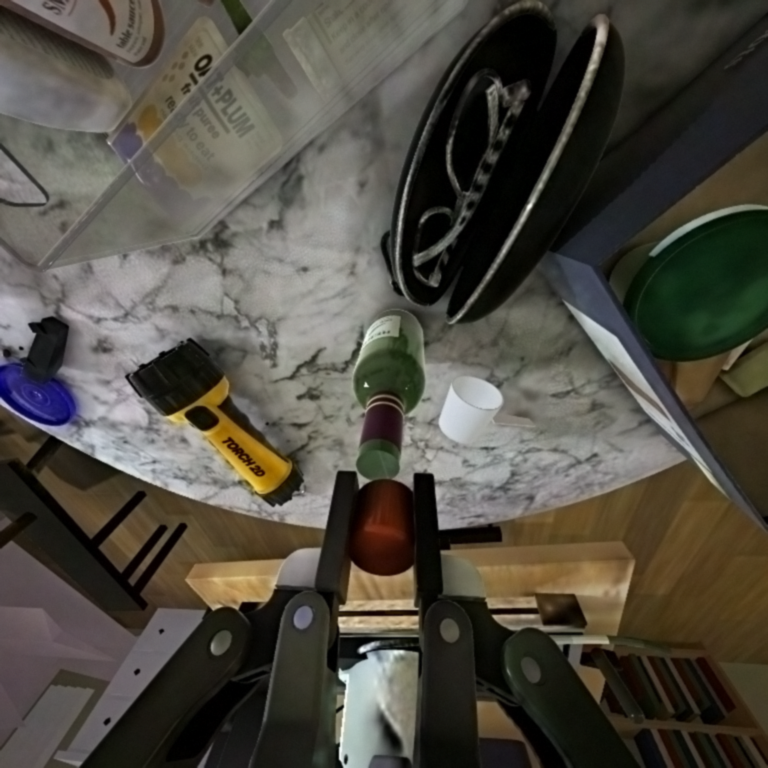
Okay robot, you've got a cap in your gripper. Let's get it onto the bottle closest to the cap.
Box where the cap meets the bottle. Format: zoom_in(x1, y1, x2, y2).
zoom_in(310, 370, 520, 580)
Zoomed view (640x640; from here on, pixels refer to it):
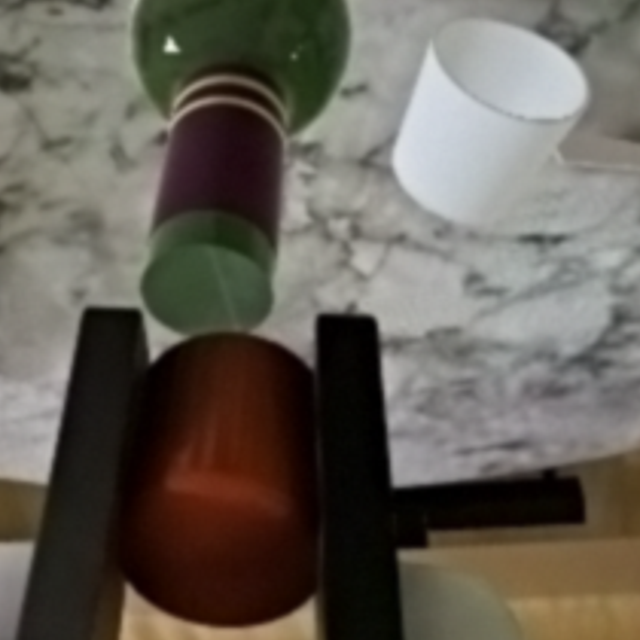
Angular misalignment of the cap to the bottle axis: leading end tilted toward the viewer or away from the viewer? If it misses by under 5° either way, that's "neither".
away
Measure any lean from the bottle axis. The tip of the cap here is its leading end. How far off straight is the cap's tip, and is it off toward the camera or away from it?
8°, away from the camera
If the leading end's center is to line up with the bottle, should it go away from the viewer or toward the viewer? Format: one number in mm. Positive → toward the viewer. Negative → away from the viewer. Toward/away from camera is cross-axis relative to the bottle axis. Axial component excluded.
-5.0
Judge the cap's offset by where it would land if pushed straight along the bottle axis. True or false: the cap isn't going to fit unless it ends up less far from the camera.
False
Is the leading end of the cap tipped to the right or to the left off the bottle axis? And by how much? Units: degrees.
left, 1°
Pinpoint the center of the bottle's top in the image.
(206, 294)
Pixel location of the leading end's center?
(231, 404)
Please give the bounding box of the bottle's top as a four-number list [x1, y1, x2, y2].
[140, 244, 273, 340]
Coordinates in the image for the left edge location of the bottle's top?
(139, 286)
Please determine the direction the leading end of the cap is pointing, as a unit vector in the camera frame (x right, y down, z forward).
[0.06, -0.38, 0.92]
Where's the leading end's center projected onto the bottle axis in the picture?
(189, 423)
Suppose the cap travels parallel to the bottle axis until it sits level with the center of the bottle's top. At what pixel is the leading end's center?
(243, 275)
